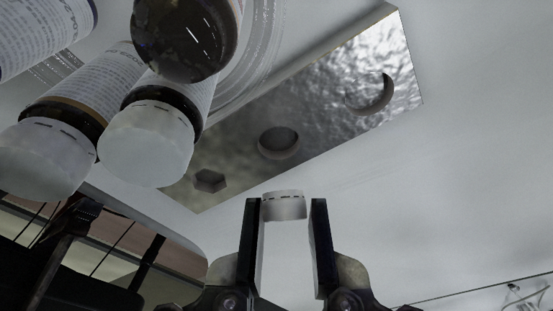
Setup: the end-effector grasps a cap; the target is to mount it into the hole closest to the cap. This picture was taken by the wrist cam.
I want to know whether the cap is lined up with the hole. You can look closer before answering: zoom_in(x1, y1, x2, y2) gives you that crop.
zoom_in(190, 80, 340, 230)
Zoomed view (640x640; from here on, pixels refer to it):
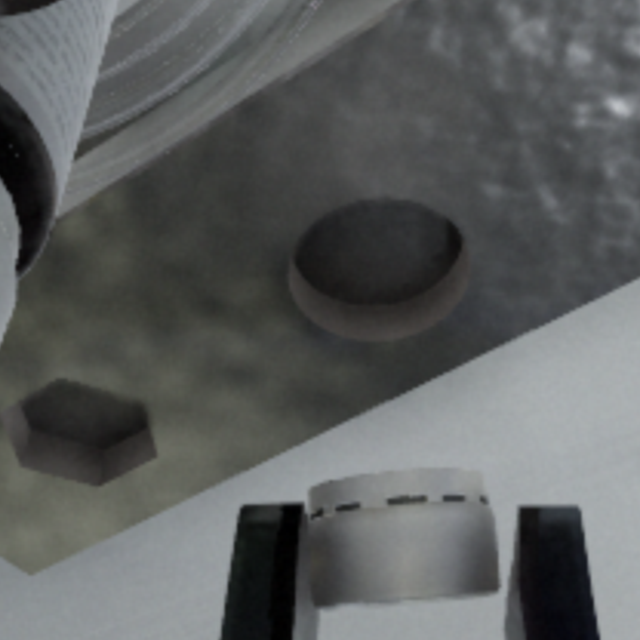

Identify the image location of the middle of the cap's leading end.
[395, 483]

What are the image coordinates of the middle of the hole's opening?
[379, 273]

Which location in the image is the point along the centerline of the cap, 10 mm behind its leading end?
[404, 570]

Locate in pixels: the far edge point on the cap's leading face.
[397, 494]

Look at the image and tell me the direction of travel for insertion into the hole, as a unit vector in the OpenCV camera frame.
[-0.06, -0.66, 0.75]

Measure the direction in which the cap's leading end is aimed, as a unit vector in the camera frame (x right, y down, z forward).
[-0.09, -0.95, 0.29]

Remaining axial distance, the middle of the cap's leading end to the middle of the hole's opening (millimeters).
36.1 mm

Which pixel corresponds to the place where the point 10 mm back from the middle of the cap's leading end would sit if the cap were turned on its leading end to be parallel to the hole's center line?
[402, 554]

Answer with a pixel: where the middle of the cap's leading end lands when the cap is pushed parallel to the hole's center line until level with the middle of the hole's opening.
[376, 286]

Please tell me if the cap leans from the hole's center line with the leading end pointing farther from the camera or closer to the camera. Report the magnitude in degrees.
32° closer

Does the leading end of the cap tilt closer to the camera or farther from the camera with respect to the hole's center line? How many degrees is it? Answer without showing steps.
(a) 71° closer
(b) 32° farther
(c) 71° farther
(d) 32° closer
d

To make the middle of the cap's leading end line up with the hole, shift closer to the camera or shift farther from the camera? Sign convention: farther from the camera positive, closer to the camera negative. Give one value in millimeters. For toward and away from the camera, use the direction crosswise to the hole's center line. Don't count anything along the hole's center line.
-2.2

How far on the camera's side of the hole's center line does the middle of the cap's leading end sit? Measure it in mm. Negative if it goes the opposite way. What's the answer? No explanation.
-2.2
